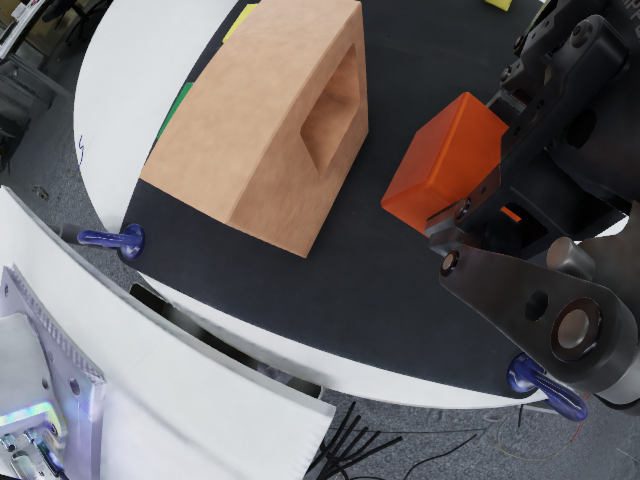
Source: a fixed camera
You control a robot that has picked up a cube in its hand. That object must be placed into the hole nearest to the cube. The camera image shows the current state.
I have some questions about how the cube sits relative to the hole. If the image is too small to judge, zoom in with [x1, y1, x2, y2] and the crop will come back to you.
[180, 0, 510, 330]
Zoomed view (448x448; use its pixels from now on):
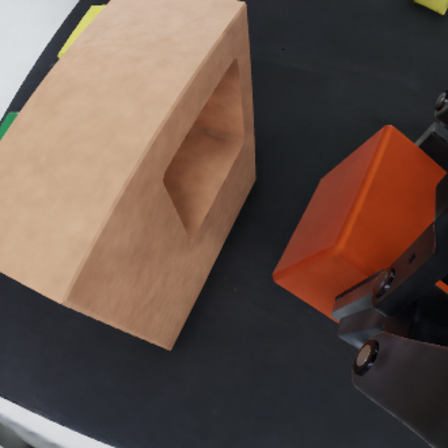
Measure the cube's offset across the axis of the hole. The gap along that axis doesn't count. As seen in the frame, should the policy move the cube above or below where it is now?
Above
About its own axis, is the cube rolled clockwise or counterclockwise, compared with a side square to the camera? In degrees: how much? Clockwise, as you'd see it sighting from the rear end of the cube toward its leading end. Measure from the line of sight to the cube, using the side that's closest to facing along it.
32° clockwise
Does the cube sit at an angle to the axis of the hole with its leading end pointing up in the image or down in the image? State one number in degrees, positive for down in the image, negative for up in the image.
-12
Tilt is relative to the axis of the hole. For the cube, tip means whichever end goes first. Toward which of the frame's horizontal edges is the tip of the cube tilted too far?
Toward the top edge
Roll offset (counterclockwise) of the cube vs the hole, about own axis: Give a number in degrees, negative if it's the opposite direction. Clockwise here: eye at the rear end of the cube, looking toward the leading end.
-3
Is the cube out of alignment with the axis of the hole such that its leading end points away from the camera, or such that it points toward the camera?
toward
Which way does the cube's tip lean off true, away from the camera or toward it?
Toward
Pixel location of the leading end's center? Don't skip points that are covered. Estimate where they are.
x=326, y=204
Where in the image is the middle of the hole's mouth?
x=212, y=155
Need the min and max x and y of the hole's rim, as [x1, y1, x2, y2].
[161, 54, 244, 243]
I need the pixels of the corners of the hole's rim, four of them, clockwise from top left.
x=237, y=54, x=244, y=141, x=191, y=243, x=161, y=178
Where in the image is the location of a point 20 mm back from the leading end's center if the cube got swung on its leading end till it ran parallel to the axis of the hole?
x=382, y=229
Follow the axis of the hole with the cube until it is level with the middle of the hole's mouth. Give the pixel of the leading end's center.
x=212, y=160
